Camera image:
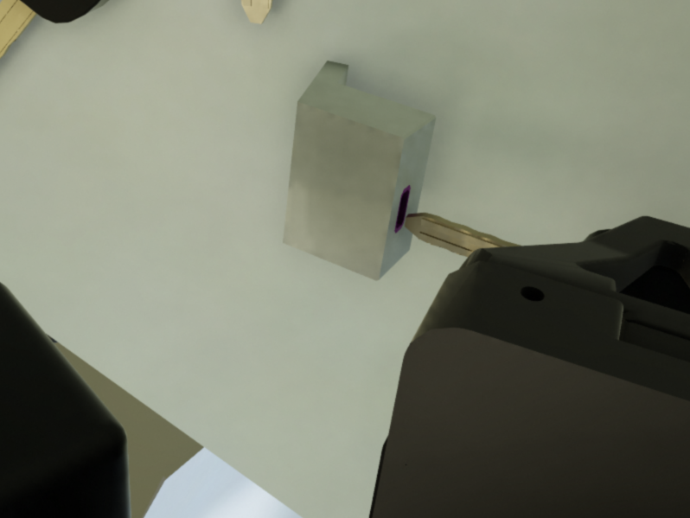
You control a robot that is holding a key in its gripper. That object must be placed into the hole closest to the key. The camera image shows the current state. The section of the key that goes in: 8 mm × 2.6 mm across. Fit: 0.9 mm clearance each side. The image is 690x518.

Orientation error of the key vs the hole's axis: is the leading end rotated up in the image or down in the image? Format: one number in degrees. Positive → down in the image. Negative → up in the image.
1

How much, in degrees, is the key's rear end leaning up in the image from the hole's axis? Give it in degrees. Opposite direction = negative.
1

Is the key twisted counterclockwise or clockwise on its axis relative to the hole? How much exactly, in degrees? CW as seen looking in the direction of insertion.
12 degrees counterclockwise

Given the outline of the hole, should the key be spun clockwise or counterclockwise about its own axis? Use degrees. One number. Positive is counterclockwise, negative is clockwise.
-12

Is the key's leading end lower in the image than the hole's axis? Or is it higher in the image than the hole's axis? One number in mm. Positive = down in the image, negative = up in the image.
2

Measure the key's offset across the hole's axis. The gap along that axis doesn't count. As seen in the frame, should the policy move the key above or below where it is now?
Above

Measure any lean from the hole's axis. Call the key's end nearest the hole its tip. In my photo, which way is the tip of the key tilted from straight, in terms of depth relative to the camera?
Toward the camera

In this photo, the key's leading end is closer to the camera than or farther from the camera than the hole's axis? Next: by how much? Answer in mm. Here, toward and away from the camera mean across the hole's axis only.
2 mm farther

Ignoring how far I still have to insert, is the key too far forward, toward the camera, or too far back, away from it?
It's too far back.
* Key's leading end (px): [406, 220]
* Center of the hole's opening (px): [402, 209]
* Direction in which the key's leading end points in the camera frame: [-0.92, -0.34, 0.21]
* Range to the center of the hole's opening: 18.5 cm
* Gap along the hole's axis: 1 mm
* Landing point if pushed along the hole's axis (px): [401, 218]
